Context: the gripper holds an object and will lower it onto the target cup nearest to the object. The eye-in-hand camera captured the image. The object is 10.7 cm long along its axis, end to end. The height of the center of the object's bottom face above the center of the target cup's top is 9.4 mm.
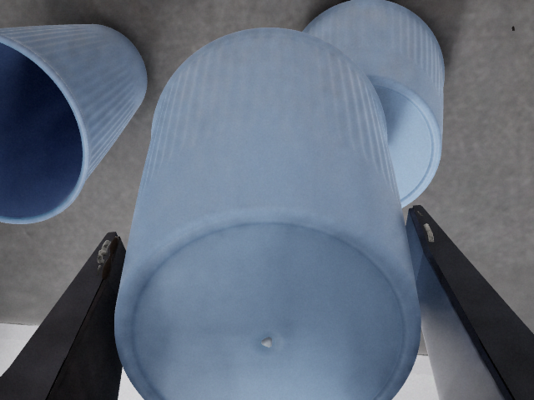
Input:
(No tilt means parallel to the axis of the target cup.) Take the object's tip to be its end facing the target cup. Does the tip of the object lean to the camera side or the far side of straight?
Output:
It leans to the far side, by 3°.

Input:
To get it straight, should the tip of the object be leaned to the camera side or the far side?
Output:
Lean it 3° to the camera side.

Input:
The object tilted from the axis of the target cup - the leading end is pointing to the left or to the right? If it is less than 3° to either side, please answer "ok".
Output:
Left

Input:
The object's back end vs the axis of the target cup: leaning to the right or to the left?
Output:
Right
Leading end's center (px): (269, 148)
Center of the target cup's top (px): (362, 151)
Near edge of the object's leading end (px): (289, 28)
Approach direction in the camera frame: [0.16, -0.44, 0.88]
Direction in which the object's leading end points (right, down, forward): [0.01, -0.43, 0.90]
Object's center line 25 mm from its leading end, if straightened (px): (256, 176)
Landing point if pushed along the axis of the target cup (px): (272, 139)
